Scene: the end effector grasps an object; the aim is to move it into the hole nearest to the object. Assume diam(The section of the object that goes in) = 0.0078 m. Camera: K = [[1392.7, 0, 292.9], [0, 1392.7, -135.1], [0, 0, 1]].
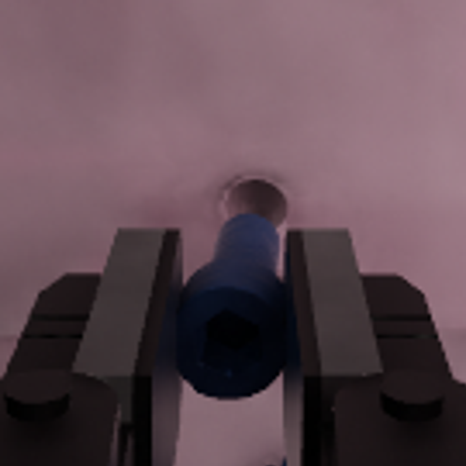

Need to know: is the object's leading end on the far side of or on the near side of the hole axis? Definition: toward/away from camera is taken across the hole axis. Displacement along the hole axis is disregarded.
Near side
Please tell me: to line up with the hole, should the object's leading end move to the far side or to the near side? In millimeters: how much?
Far side, 10.2 mm
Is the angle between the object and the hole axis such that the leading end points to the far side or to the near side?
Far side
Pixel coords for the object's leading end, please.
(248, 242)
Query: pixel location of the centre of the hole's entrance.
(256, 207)
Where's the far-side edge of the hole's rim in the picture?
(251, 232)
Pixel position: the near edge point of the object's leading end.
(254, 212)
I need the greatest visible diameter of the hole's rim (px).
60 px
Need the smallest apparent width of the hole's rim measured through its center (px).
51 px
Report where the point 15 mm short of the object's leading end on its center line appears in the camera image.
(238, 295)
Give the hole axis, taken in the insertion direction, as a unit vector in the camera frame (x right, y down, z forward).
[0.09, -0.35, 0.93]
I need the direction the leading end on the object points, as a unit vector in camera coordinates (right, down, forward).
[0.05, -0.12, 0.99]
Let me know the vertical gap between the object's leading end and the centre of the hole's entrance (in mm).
21.8 mm
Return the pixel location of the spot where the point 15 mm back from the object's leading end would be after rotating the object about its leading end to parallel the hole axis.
(232, 324)
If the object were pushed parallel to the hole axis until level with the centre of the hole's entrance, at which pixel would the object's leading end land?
(268, 144)
